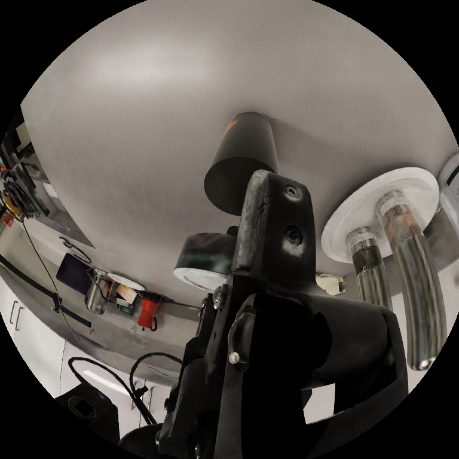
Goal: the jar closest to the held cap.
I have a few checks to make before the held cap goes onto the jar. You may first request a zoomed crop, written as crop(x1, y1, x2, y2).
crop(130, 120, 320, 310)
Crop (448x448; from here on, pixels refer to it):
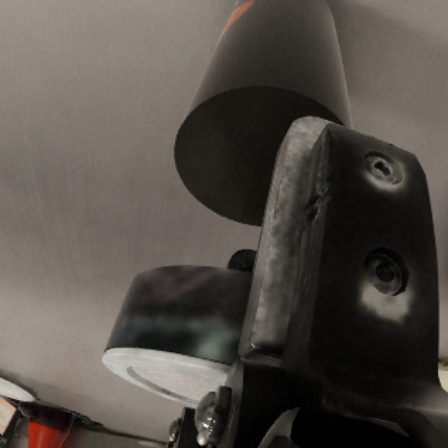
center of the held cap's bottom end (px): (243, 328)
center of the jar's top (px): (264, 167)
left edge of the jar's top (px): (173, 156)
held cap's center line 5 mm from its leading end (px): (236, 355)
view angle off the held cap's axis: 70.5°
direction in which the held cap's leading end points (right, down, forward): [0.23, -0.84, 0.48]
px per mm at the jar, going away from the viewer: 3.4
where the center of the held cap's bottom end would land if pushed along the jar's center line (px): (263, 178)
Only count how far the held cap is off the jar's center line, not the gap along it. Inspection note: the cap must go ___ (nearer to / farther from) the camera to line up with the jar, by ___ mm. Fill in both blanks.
Nearer to, 3.5 mm
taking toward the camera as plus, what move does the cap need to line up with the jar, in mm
+3.5 mm
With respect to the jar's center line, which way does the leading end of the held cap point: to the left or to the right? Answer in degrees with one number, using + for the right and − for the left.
5.4
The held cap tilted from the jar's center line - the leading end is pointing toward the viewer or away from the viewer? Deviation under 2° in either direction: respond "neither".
toward
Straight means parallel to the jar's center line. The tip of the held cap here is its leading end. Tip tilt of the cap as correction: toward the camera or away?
As correction, the tip should be tilted 6.2° away from the camera.
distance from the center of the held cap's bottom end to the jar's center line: 3.5 mm
